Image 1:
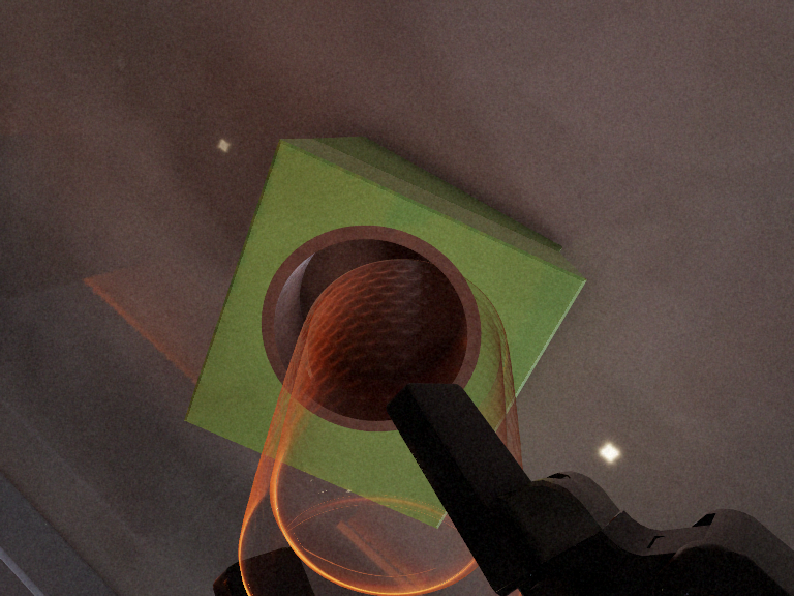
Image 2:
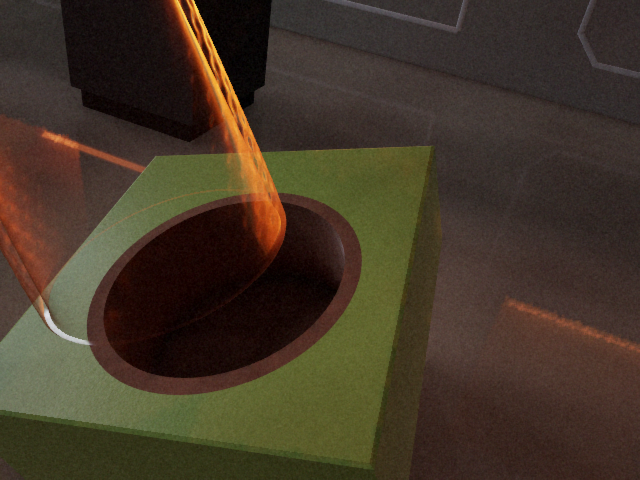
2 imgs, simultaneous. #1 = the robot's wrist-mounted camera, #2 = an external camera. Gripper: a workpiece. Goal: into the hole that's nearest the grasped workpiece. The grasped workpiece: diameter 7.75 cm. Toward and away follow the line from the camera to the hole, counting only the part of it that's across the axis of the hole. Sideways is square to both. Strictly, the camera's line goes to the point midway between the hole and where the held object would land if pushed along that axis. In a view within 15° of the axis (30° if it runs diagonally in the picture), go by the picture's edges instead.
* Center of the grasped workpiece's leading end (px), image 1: (403,355)
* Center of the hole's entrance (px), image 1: (369,335)
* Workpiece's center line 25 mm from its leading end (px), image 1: (399,393)
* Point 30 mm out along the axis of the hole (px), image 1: (356,368)
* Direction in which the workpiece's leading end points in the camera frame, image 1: [0.06, -0.40, 0.91]
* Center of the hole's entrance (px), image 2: (223,275)
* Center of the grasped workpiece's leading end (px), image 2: (166,254)
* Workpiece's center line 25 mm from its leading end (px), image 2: (132,185)
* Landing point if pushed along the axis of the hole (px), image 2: (179,281)
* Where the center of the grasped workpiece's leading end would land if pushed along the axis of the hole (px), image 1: (405,342)

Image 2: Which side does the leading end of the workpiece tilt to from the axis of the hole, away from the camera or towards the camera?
Towards

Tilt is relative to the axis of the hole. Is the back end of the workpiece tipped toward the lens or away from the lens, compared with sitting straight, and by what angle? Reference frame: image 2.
Away from the lens, 6°

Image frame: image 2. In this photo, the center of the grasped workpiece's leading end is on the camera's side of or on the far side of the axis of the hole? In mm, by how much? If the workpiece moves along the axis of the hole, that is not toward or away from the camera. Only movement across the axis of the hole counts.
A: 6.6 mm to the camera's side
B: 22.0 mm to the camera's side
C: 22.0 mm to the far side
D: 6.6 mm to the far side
D

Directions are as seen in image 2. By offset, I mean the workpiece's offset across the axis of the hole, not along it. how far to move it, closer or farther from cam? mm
closer, 6.6 mm
